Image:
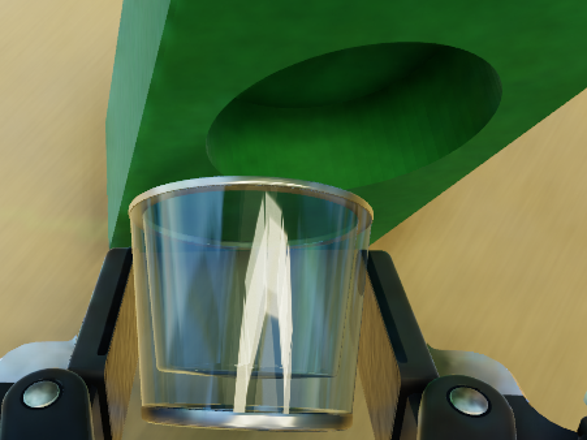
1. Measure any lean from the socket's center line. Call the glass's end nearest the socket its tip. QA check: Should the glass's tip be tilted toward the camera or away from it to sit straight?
The tip should be tilted 4° away from the camera.
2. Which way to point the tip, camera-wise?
Away from the camera.
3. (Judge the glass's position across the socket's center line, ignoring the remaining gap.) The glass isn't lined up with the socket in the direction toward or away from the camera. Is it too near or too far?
Too far
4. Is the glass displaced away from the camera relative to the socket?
Yes
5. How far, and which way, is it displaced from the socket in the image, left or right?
22 mm left
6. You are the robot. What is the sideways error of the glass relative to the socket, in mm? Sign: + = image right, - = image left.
-22 mm
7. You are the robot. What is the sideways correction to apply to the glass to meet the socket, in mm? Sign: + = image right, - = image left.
+22 mm
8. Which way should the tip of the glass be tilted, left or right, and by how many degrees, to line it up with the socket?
Left, 8 degrees
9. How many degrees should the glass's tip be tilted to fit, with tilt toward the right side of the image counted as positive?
-8°
